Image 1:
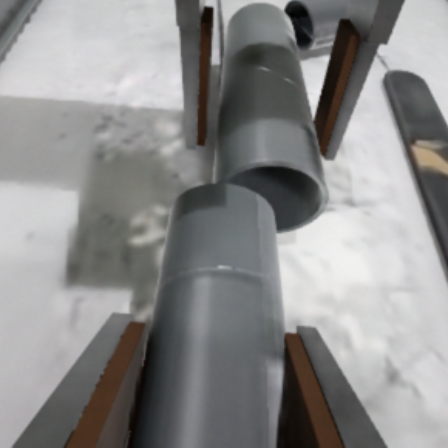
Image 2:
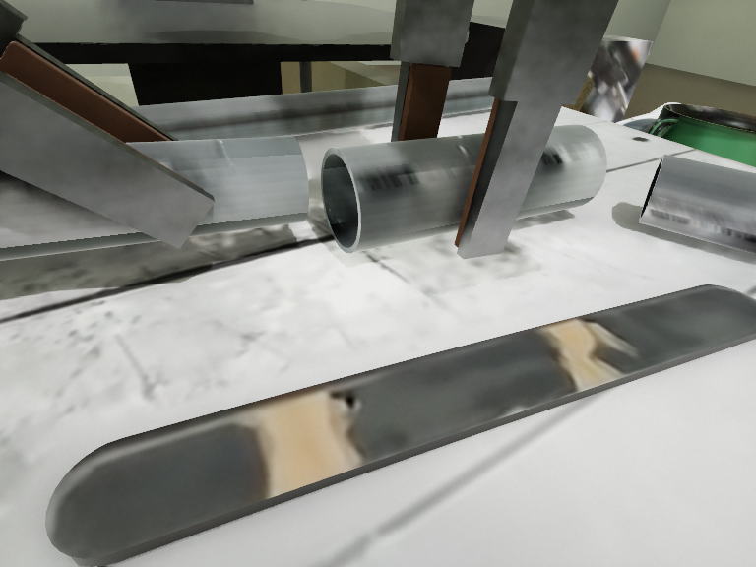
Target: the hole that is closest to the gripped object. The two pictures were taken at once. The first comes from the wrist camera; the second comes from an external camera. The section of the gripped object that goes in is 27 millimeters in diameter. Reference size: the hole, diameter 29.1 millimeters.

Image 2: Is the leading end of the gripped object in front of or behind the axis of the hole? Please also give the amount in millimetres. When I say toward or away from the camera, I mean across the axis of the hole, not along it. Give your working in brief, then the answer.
Image 2: leading end at (296, 180), hole at (340, 201)
Image 1: leading end at (222, 219), hole at (269, 200)
Let g be the gap along the axis, d the offset away from image 2's camera, and s the offset downward in image 2
s ≈ -8.8 mm
In image 2 it looks 12.8 mm out along the axis: 0.94 g + 0.34 d + 0.01 s = 12.8
In image 1 it looks -12.3 mm across the axis (right is positive): -0.96 d + 0.27 s = -12.3
Solving: g = 10.0 mm, d = 10.3 mm
=> 10.3 mm behind
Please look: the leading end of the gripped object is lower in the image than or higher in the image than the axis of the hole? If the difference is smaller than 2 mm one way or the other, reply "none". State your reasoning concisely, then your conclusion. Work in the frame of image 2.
Leading end at (296, 180), hole at (340, 201)
Gap along the axis ≈ 9.9 mm
Pushed straight in, it lands at (325, 176)
Its miss has a component of 28.0 px toward the top of the picture
Scale that way ≈ 3.19 px/mm
Offset = 28.0 / 3.19 = 8.8 mm
=> higher
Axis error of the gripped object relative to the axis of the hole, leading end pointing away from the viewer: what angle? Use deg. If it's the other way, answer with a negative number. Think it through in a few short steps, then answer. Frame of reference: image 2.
Leading end at (296, 180)
50 mm back along its center line: (117, 194)
If it were straight, that would be at (121, 205)
The difference has a component of 0.3 px toward the viewer
At about 0.46 px/mm, that's 0.3 / 0.46 = 0.7 mm
Its rear end leans asin(0.7 / 50) = 1° that way, so its leading end points away from the viewer
=> 1
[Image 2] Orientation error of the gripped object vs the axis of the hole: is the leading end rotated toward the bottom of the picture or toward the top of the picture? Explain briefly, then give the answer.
Leading end at (296, 180)
50 mm back along its center line: (117, 194)
If it were straight, that would be at (121, 205)
The difference has a component of 11.6 px toward the top of the picture
At about 3.82 px/mm, that's 11.6 / 3.82 = 3.0 mm
Its rear end leans asin(3.0 / 50) = 3° that way, so its leading end points toward the bottom of the picture
=> down
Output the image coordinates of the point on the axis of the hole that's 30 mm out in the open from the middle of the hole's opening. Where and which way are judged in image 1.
(275, 307)
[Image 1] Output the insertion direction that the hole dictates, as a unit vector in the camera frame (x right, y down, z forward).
[0.03, -0.68, 0.73]
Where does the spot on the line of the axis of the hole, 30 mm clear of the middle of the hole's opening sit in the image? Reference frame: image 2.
(243, 218)
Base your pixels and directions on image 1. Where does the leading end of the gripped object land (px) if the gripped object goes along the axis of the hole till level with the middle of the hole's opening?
(224, 189)
